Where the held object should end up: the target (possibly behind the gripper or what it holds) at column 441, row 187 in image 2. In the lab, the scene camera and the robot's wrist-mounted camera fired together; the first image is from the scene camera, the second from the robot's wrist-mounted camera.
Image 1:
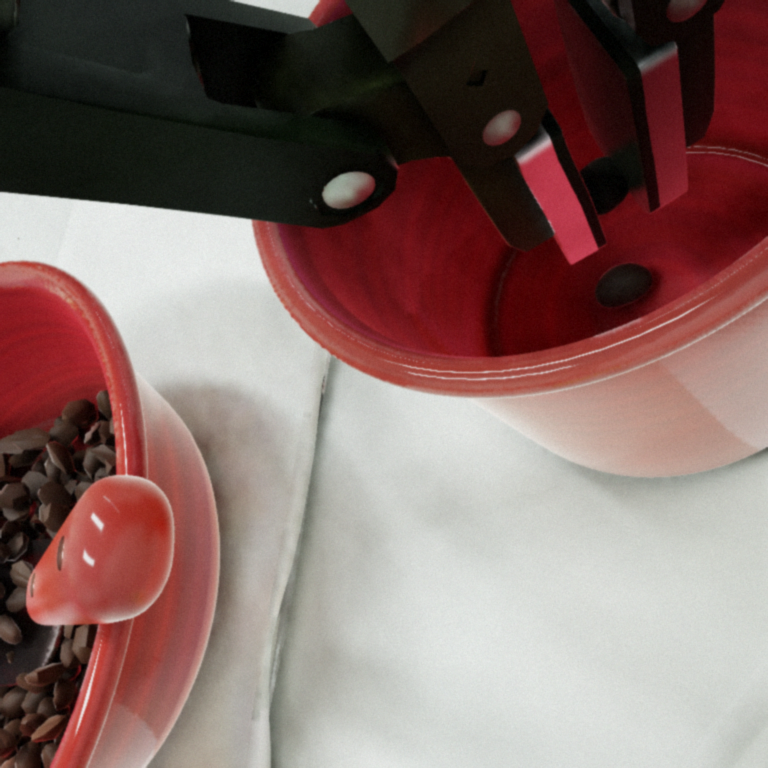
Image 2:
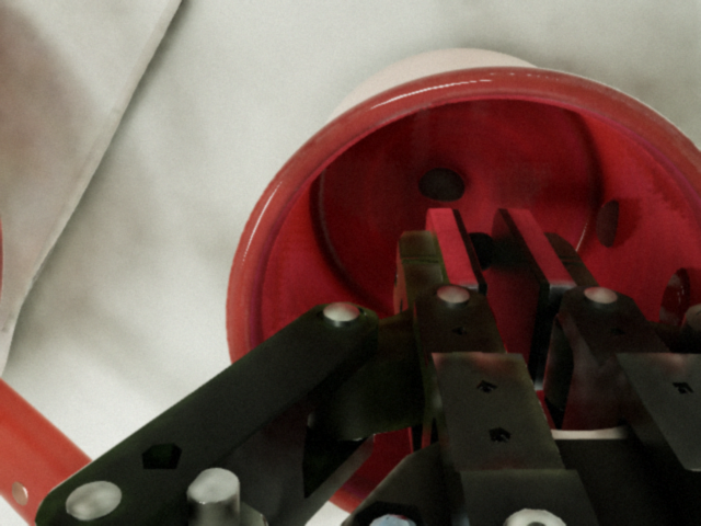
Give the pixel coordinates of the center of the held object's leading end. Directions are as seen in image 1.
(602, 191)
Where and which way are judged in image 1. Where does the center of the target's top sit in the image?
(617, 278)
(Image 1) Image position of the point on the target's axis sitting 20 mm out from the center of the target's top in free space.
(590, 235)
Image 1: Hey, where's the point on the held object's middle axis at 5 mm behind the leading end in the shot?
(595, 177)
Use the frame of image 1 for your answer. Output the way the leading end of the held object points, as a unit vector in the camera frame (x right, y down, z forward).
[0.47, 0.24, 0.85]
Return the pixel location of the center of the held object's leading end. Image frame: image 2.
(472, 247)
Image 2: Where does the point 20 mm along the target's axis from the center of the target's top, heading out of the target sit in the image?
(446, 212)
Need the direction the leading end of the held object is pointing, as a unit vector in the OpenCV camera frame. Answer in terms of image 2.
[0.04, -0.46, 0.89]
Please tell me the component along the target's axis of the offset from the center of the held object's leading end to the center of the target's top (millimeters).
34.1
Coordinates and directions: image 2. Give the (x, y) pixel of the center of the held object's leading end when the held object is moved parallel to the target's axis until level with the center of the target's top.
(460, 199)
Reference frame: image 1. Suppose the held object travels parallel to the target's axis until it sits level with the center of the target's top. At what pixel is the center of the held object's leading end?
(646, 275)
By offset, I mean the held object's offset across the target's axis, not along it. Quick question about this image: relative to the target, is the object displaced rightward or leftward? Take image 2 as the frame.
It's displaced rightward.
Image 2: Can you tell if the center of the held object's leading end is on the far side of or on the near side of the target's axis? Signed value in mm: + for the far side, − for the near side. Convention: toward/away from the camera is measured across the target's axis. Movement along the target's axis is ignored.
4.4
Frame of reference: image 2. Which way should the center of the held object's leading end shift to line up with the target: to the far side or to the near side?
Near side
